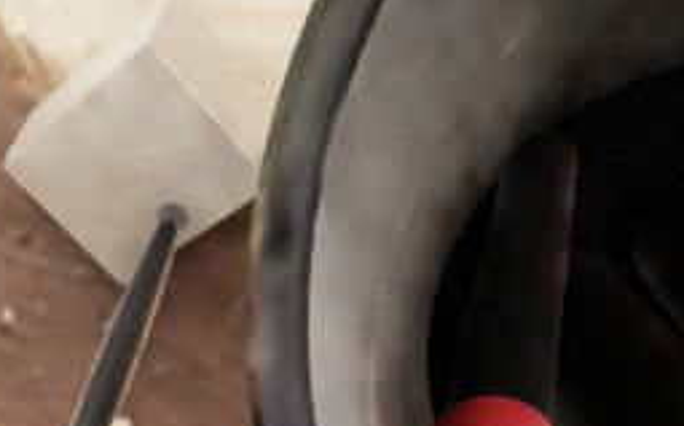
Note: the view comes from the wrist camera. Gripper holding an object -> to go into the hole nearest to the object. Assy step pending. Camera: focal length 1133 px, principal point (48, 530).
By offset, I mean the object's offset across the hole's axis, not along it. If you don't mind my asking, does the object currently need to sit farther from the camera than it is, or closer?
closer
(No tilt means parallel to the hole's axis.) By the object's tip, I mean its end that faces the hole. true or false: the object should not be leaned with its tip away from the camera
true
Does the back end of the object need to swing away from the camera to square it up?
Yes
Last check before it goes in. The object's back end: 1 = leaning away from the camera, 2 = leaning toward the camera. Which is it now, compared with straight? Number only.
2
